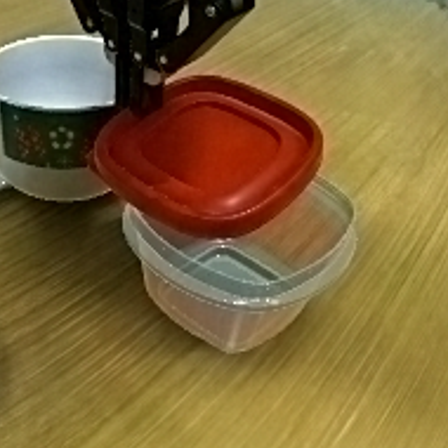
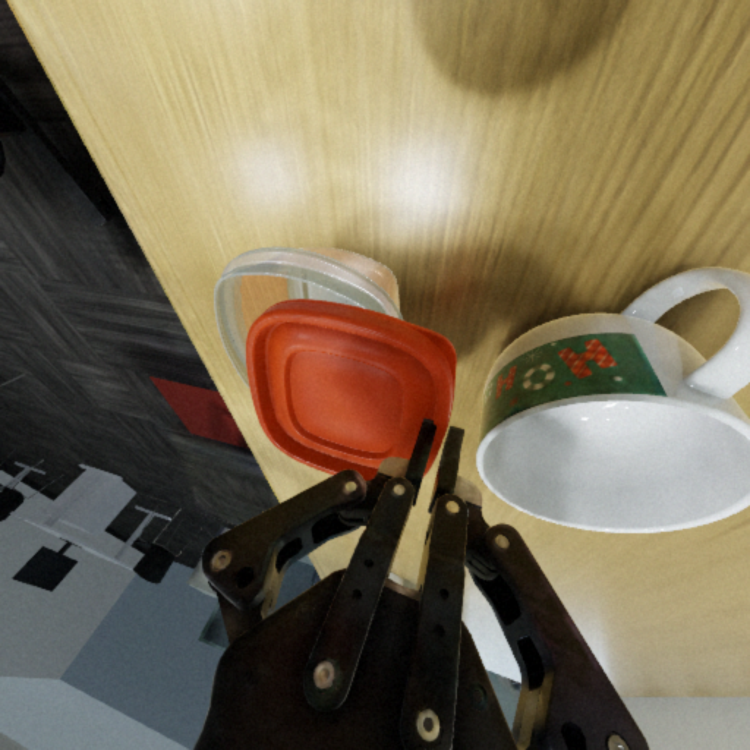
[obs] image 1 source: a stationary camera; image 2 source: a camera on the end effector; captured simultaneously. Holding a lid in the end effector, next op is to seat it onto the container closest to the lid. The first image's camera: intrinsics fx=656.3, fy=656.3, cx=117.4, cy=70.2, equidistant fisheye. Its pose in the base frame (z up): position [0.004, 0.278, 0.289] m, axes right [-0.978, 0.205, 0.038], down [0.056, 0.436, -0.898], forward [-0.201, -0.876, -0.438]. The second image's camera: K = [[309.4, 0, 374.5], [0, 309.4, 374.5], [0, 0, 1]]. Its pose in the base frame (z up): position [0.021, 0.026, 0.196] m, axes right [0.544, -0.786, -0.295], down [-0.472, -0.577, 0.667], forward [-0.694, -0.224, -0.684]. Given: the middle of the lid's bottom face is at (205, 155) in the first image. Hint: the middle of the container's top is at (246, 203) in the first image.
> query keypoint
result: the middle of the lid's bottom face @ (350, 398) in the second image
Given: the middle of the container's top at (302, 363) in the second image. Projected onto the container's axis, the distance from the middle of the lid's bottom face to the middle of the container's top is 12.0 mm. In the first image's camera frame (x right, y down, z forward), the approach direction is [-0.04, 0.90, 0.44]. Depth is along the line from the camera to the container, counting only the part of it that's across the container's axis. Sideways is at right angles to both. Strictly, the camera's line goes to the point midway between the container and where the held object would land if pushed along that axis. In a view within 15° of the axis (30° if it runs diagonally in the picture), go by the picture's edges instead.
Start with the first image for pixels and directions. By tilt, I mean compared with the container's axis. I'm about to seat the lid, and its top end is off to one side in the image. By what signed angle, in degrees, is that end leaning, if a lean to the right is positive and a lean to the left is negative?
-4°
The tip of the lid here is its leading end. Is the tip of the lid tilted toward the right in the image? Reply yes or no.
yes
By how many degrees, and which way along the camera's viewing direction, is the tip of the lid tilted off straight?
8° away from the camera
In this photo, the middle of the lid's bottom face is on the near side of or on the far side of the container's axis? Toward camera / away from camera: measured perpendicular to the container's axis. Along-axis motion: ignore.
Far side
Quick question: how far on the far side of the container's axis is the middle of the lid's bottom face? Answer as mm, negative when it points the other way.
23
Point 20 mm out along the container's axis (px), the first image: (251, 173)
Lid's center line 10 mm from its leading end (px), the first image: (206, 141)
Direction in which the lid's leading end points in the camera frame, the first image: [0.07, 0.84, 0.55]
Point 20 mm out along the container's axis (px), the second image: (286, 386)
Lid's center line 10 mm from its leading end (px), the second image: (343, 409)
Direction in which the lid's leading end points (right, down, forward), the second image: [0.30, -0.54, 0.79]
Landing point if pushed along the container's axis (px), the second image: (357, 383)
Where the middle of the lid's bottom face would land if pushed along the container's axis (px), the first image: (203, 172)
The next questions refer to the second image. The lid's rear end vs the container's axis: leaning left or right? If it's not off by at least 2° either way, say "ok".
Left
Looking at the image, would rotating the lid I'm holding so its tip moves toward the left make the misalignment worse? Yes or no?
No
